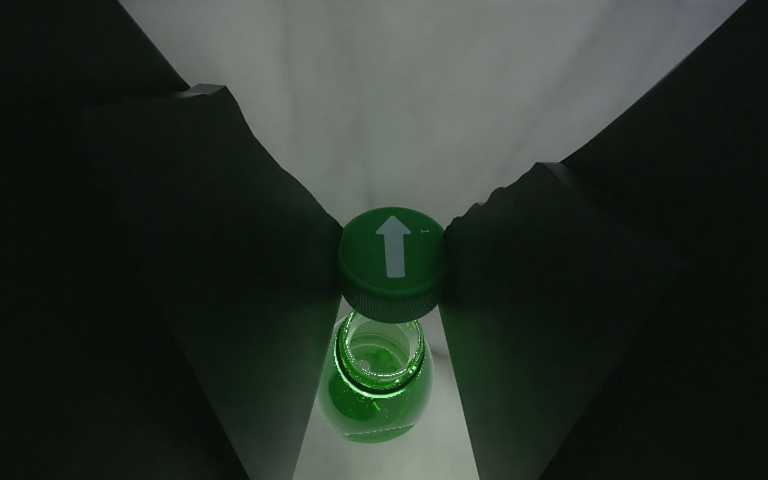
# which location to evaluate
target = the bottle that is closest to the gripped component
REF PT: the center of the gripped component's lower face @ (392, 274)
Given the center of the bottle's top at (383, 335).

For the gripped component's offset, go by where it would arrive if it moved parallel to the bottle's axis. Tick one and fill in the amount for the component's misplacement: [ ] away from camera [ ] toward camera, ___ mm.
Away from camera, 12 mm
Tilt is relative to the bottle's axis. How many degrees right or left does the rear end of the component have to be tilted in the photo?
6.2° right.
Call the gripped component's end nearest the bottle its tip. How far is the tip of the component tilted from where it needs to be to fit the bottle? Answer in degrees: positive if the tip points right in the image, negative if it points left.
+6.2°
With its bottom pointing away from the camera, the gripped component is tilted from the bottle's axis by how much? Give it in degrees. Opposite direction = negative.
-8.2
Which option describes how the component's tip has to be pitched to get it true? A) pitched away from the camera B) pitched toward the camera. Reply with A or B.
A
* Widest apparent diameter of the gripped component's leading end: 108 px
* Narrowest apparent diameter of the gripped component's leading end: 90 px
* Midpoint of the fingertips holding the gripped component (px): (393, 227)
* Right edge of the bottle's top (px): (422, 346)
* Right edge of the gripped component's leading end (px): (446, 285)
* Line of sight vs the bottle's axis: 15.2°
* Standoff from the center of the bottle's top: 19 mm
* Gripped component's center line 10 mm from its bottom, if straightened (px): (396, 256)
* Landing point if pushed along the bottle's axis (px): (386, 298)
